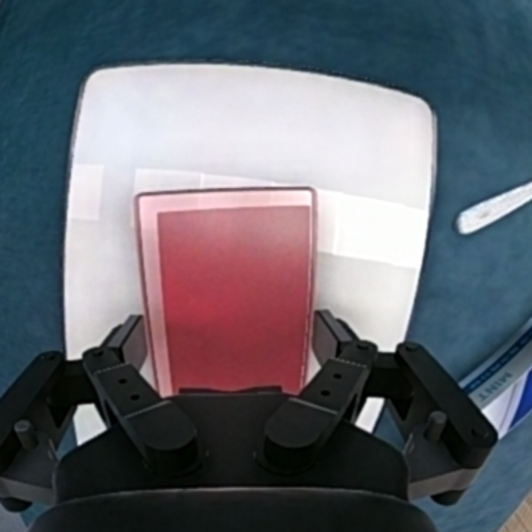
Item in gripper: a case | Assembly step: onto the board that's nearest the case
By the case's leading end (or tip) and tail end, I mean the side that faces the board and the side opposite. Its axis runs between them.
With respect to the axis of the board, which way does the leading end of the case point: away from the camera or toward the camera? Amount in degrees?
Toward, 2°

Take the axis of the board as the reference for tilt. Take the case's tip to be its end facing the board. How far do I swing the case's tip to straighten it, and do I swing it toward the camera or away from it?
2°, away from the camera

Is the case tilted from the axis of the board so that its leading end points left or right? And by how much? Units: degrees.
Left, 6°

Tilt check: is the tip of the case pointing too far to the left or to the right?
left

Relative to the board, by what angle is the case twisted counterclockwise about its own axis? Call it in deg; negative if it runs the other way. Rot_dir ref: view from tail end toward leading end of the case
8

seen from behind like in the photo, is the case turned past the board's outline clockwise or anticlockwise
anticlockwise

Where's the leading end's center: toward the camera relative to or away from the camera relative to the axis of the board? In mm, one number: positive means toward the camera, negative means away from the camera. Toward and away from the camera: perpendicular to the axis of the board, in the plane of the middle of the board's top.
1.1
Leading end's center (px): (229, 327)
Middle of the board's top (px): (232, 318)
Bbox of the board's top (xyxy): [75, 63, 436, 497]
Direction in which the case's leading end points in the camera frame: [0.03, -0.18, 0.98]
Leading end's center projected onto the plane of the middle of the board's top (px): (231, 316)
